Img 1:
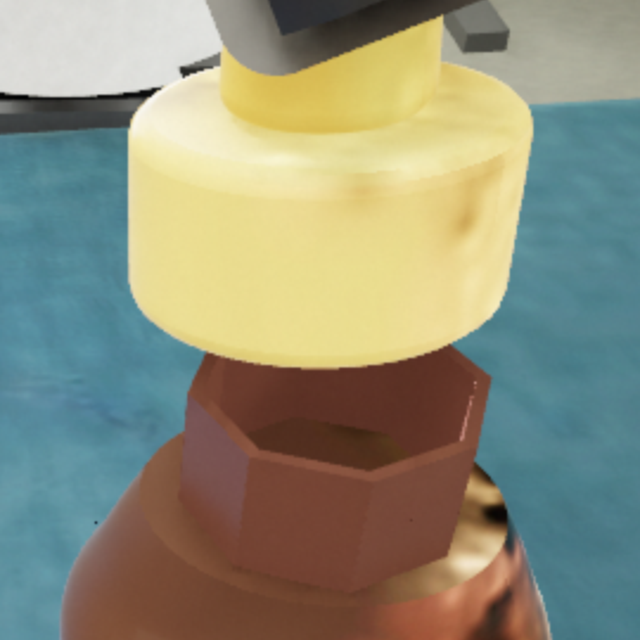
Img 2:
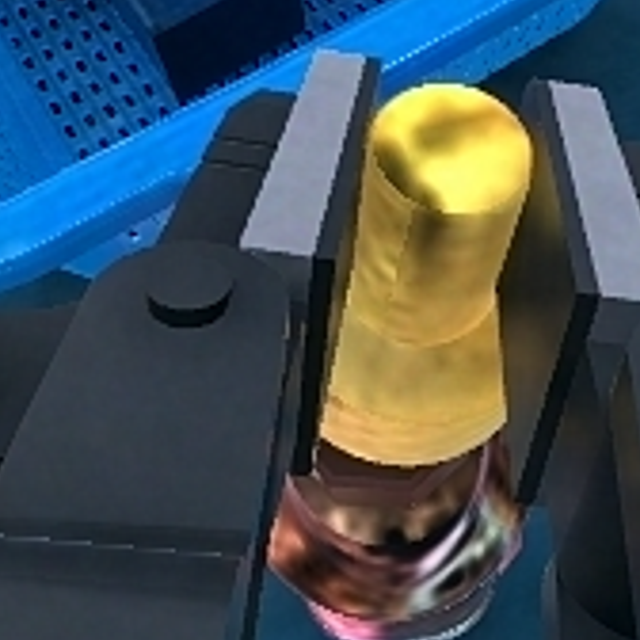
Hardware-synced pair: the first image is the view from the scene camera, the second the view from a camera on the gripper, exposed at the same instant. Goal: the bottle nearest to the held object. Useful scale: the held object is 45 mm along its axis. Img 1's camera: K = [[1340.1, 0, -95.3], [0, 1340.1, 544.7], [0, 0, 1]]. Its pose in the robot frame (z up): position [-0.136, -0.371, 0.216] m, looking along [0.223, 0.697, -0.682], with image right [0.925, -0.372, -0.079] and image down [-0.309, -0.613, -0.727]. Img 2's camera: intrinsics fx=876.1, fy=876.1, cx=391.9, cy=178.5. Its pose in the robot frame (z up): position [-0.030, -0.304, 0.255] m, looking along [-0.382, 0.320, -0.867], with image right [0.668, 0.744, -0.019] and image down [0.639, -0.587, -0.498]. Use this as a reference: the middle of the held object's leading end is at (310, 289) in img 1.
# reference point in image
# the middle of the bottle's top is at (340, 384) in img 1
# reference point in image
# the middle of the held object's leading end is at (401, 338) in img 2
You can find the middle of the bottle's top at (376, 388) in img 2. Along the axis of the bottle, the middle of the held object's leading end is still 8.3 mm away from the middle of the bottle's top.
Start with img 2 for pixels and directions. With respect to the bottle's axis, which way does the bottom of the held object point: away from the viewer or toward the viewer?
toward
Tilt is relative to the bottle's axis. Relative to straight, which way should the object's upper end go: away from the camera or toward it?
Its upper end should go toward the camera.
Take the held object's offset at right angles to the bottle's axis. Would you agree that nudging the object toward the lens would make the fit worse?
No
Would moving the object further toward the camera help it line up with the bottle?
Yes
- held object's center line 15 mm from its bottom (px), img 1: (322, 140)
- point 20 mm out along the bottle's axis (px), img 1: (372, 205)
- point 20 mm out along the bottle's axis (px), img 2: (371, 341)
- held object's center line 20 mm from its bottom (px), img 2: (419, 269)
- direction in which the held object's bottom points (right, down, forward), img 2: [-0.10, 0.55, 0.83]
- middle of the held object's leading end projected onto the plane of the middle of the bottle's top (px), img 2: (401, 357)
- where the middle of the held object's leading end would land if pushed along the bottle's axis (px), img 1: (300, 358)
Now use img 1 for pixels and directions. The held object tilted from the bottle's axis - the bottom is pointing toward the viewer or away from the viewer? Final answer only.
toward
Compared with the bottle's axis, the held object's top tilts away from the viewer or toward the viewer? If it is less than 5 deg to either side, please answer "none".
away
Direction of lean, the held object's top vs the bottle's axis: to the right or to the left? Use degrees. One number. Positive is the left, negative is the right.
4
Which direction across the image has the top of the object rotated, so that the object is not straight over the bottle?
Left
